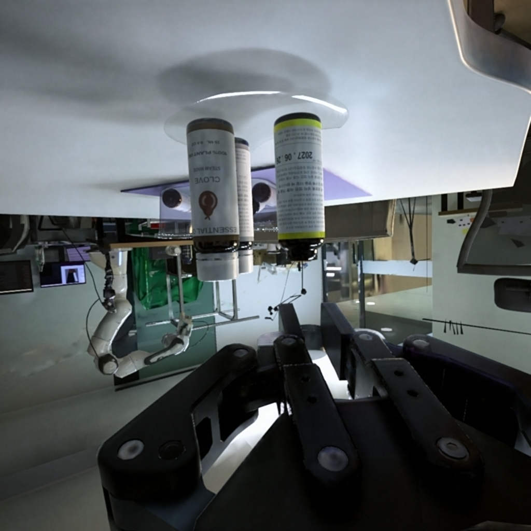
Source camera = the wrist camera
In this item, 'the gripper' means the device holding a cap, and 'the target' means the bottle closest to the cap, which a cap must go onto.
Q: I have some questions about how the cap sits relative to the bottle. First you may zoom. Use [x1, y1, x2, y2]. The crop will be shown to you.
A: [250, 240, 390, 380]
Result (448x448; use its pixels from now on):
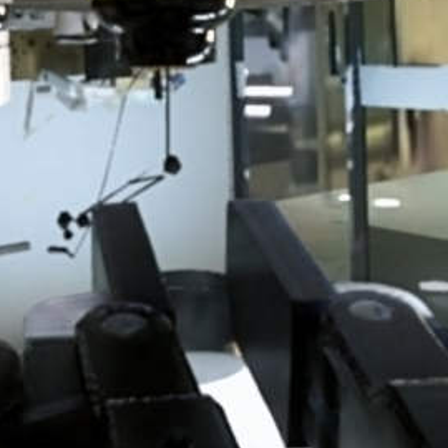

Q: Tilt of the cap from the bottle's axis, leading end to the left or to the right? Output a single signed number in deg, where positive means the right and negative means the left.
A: -4

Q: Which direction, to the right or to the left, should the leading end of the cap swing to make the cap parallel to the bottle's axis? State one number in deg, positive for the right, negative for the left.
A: +4

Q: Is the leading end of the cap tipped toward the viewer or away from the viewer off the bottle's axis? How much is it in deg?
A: 35° away

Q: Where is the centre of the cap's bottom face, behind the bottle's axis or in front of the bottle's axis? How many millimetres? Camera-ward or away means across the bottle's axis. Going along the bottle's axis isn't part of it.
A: Hard to tell from this view: somewhere between 4.0 mm behind and 21.0 mm behind. I'd look again from closer, or from another side.
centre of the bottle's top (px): [166, 63]
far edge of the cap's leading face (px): [177, 310]
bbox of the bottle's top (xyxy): [117, 59, 217, 67]
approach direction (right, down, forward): [-0.04, -1.00, -0.08]
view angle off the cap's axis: 71°
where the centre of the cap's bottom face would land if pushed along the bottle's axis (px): [165, 60]
